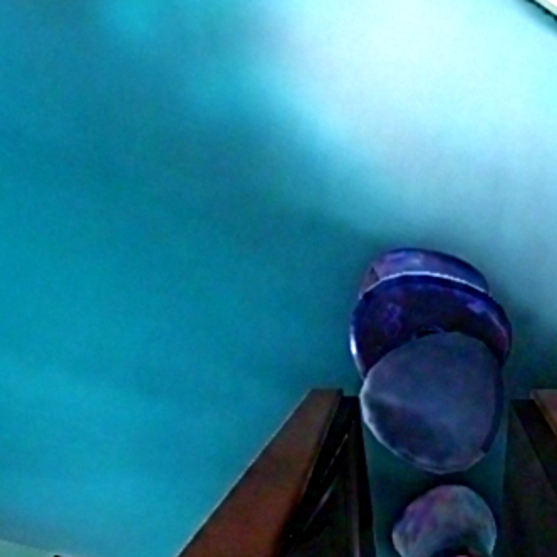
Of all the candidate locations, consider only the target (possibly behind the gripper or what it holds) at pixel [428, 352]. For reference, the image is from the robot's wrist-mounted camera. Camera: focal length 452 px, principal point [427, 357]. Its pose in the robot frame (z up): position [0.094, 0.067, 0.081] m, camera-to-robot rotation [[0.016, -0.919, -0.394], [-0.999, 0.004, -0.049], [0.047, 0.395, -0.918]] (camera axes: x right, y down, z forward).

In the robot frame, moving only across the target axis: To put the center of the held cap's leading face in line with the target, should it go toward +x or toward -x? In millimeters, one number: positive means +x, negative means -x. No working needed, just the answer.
6.1
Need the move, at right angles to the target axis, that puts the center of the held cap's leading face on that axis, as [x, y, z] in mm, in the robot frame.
[6.1, 0.9, 0.0]
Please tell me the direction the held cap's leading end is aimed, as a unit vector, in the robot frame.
[-0.28, -0.02, -0.96]
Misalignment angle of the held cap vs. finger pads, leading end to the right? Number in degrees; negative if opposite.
0
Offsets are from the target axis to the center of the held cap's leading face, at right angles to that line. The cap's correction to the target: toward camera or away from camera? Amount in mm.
Toward camera, 6.2 mm.
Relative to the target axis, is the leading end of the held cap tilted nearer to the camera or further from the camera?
further
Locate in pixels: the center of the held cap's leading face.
[435, 401]
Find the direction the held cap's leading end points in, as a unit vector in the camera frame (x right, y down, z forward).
[-0.03, -0.12, 0.99]
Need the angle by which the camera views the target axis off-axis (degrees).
23
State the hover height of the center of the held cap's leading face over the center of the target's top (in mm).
3.3
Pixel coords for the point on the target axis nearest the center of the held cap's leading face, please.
[430, 361]
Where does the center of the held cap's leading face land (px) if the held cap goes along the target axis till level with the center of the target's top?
[434, 390]
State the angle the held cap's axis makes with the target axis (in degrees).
16
